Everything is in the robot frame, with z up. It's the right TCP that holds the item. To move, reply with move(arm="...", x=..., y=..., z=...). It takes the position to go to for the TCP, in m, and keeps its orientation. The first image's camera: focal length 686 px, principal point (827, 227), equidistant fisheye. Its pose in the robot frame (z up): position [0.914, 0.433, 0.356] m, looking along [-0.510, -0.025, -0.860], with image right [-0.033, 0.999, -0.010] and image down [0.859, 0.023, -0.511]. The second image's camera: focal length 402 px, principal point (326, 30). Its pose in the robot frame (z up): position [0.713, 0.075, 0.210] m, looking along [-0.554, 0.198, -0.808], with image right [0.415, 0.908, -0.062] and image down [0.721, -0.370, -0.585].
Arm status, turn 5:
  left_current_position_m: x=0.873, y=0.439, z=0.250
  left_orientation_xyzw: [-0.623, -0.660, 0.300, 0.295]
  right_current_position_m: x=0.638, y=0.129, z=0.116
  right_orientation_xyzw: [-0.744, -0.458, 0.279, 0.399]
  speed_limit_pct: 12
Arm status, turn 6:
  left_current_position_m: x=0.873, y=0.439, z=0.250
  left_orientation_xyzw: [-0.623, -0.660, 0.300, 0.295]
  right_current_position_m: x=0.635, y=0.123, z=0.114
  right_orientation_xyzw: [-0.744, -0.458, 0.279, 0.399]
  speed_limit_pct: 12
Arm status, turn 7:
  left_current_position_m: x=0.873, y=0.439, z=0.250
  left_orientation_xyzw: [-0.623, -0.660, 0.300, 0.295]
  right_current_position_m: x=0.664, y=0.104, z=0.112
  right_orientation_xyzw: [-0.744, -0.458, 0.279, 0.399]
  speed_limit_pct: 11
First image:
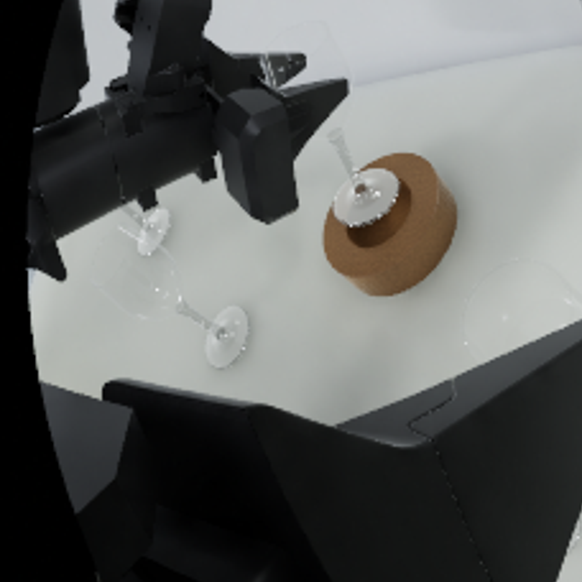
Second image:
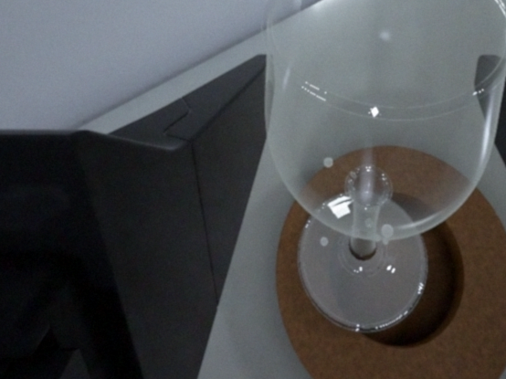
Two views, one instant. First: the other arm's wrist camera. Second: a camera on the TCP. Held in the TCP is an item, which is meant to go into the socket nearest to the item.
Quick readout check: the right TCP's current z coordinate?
0.112
